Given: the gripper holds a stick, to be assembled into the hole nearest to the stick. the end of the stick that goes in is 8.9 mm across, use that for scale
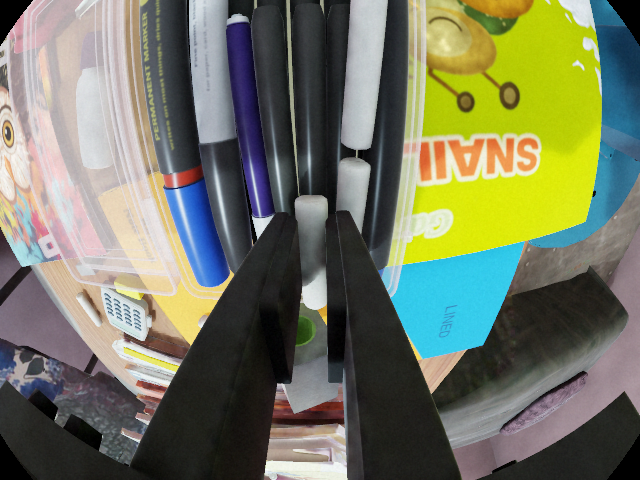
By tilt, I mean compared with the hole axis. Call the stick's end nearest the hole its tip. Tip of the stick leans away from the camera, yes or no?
No

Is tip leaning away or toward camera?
toward
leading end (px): (315, 302)
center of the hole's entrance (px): (295, 330)
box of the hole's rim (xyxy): [278, 316, 313, 344]
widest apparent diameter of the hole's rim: 36 px
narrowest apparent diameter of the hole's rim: 28 px
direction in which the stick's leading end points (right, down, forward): [0.03, 0.90, 0.44]
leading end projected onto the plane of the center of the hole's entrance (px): (317, 329)
